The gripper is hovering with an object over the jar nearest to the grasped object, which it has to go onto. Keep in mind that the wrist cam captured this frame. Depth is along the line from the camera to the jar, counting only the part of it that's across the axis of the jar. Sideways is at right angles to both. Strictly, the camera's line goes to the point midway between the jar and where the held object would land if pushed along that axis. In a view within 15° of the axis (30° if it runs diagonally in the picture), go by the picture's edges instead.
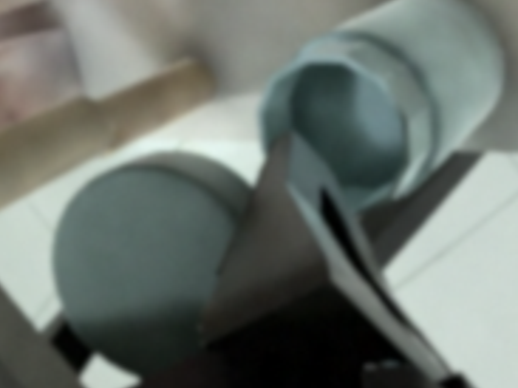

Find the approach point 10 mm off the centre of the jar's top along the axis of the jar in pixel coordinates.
(309, 152)

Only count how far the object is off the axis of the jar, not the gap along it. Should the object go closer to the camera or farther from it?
Closer

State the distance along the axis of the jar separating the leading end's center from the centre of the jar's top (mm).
34 mm

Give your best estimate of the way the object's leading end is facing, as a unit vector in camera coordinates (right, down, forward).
[0.41, -0.30, 0.86]

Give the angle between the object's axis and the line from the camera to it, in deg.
28°

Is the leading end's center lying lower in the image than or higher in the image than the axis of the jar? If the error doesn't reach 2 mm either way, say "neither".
neither

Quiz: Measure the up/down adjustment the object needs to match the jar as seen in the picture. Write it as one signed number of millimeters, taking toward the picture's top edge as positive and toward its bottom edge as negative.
+2 mm

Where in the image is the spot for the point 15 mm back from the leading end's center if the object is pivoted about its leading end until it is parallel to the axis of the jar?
(136, 288)

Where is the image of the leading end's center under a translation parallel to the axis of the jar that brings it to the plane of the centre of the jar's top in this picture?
(269, 190)

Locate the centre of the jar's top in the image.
(330, 137)

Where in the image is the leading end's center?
(182, 254)

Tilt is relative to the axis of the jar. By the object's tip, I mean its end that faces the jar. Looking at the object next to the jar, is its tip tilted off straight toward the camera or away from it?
Its tip is tilted off away from the camera.
